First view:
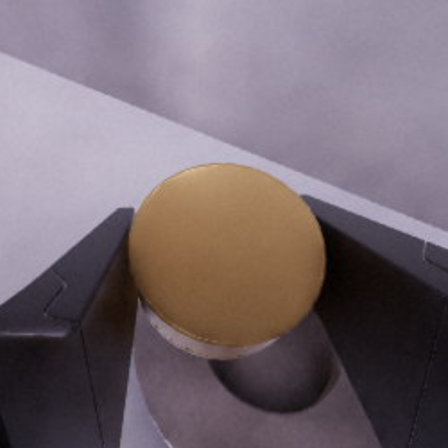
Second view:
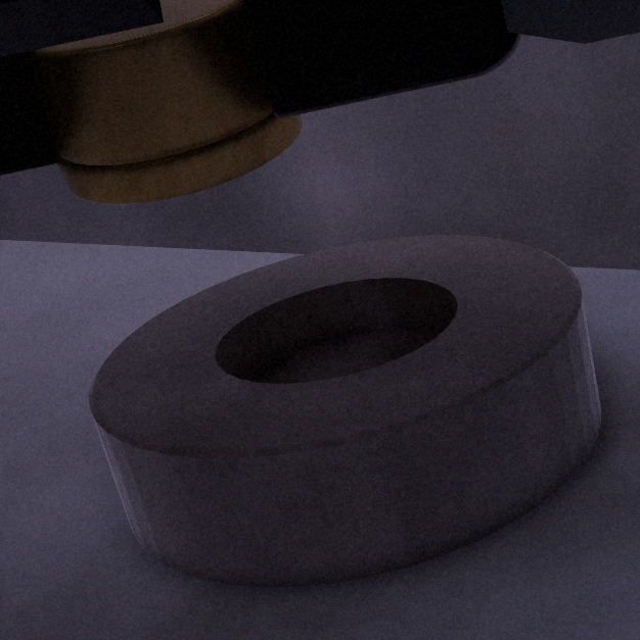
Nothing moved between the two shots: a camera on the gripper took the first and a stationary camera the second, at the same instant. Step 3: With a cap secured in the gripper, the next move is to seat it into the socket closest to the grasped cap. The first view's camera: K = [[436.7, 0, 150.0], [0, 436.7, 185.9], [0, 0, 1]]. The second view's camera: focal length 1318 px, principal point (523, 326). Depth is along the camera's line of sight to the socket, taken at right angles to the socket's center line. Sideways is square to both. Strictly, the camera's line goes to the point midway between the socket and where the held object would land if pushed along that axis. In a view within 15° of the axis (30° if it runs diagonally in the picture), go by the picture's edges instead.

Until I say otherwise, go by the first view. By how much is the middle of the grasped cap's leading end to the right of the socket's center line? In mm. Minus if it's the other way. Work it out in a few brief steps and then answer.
Leading end at (216, 276), socket at (271, 337)
Gap along the axis ≈ 30.4 mm
Pushed straight in, it lands at (207, 313)
Its miss has a component of 68.4 px to the left
Scale that way ≈ 3.6 px/mm
Offset = 68.4 / 3.6 = 19.0 mm
Answer: -19.0
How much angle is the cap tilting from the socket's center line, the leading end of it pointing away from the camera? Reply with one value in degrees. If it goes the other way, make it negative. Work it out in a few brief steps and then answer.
If it were straight, the cap would be seen about 22° from end-on
It's seen about 16° from end-on
Its rear end leans 22 - 16 = 6° nearer to the camera, so its leading end points further from the camera
Answer: 6
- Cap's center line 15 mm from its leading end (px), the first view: (221, 257)
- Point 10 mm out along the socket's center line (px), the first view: (278, 328)
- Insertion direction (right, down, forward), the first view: [0.04, 0.54, 0.84]
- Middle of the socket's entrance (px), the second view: (336, 326)
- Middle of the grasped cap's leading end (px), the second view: (187, 153)
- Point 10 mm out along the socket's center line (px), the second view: (322, 270)
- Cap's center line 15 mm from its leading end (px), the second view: (156, 63)
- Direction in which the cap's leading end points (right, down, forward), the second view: [0.19, 0.85, 0.49]
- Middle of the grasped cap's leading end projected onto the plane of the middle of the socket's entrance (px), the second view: (236, 326)
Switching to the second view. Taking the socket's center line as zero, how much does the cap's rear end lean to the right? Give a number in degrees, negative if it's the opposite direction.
-3
